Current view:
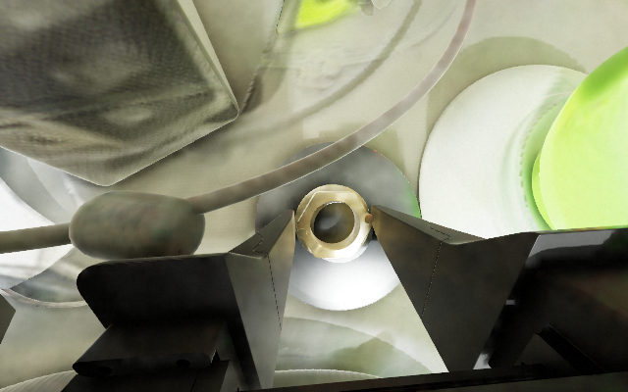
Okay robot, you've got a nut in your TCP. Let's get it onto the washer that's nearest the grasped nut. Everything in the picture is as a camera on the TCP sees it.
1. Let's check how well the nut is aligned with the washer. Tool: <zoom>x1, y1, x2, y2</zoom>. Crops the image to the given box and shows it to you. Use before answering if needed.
<zoom>230, 140, 410, 320</zoom>
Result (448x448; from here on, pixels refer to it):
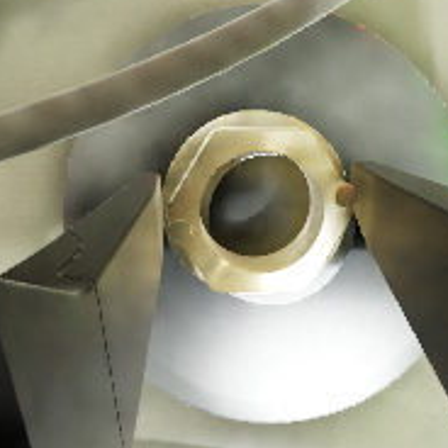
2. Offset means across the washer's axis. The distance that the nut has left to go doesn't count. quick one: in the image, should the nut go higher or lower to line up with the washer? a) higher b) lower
b
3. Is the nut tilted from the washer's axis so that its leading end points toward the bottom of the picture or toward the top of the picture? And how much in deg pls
Up, 10 deg
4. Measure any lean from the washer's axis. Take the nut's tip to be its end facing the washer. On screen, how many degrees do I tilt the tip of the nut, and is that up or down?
10°, down
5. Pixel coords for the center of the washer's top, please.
(271, 217)
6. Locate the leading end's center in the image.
(254, 201)
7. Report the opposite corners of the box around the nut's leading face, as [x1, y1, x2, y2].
[163, 110, 344, 289]
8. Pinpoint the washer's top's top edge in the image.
(270, 130)
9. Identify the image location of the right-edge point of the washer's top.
(356, 216)
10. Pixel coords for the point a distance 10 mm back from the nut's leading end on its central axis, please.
(260, 211)
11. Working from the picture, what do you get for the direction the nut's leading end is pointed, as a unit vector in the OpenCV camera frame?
[-0.05, -0.09, 0.99]
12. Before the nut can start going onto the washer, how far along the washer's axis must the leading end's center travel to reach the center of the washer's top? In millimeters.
Unclear when looking along the axis: roughly 0 to 14 mm. A look from the side would settle it.
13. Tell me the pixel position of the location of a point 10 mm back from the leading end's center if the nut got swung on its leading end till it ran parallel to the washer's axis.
(260, 203)
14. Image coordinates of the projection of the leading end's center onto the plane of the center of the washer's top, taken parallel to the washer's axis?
(251, 200)
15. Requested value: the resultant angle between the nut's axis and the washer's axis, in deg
10 deg
